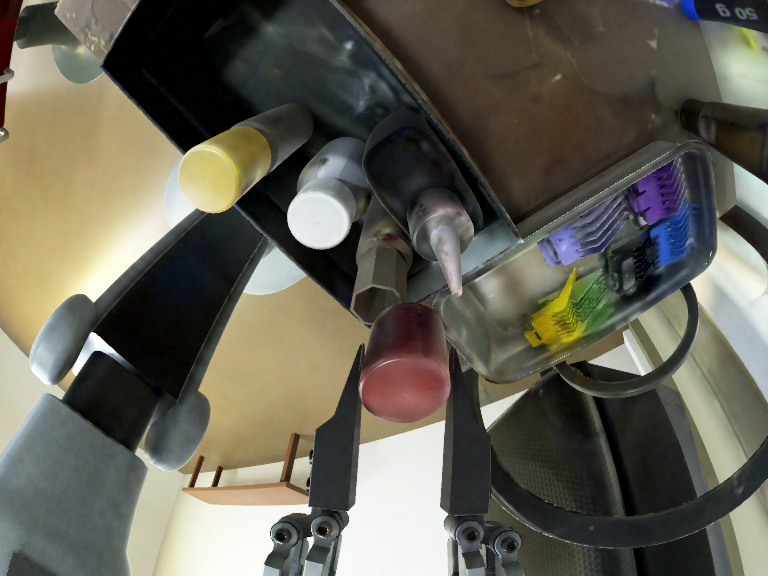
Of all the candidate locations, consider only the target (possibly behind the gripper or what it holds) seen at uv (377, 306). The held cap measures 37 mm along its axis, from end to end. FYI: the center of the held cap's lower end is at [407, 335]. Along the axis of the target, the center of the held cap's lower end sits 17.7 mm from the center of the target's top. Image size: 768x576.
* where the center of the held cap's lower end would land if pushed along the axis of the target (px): [407, 307]

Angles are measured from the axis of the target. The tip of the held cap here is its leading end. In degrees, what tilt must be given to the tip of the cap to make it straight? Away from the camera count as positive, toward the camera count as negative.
-13°

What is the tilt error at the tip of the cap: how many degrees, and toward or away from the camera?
13° away from the camera
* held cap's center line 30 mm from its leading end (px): [407, 380]

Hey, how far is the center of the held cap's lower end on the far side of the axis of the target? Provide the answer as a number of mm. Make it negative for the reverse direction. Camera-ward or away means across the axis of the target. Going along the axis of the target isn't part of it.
-1

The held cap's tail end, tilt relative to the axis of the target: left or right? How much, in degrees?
left, 1°
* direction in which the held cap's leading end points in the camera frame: [0.06, -0.41, 0.91]

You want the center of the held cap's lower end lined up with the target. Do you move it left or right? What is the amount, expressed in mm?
left, 14 mm

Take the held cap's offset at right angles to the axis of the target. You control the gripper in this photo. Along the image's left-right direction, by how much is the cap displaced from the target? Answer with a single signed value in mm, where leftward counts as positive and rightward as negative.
-14 mm

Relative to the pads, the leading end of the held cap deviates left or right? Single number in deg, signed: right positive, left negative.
0
